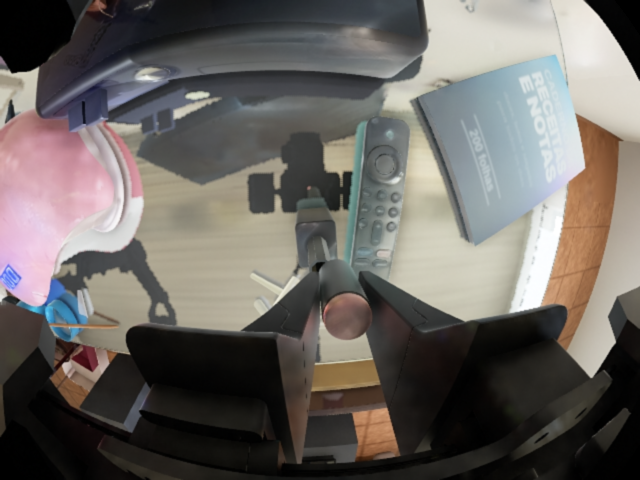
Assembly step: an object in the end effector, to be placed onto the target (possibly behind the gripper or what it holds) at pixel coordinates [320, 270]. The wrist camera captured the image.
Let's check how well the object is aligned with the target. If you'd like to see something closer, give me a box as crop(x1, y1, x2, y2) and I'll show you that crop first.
crop(280, 240, 410, 370)
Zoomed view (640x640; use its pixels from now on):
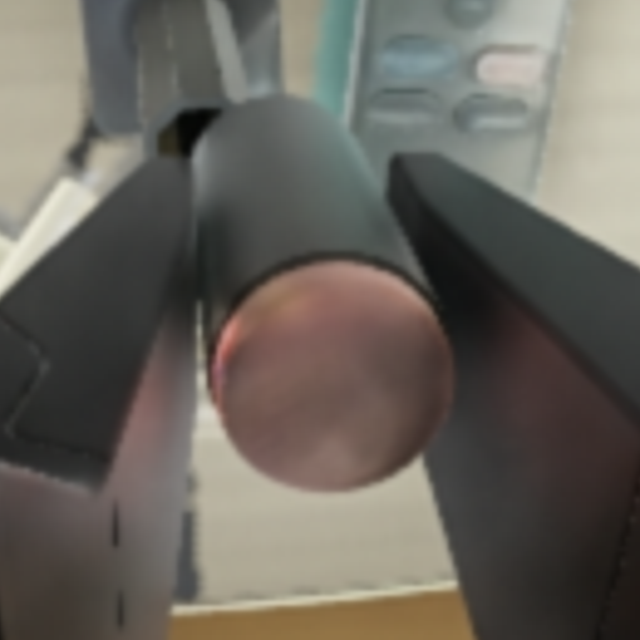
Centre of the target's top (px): (201, 149)
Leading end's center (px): (276, 179)
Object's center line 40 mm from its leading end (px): (325, 350)
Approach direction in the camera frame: [-0.06, -0.31, 0.95]
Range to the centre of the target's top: 13.6 cm
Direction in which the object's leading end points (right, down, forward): [-0.02, -0.16, 0.99]
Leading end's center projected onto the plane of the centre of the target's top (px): (263, 130)
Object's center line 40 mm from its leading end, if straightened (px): (345, 429)
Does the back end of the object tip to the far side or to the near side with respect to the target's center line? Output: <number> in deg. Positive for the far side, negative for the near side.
-10
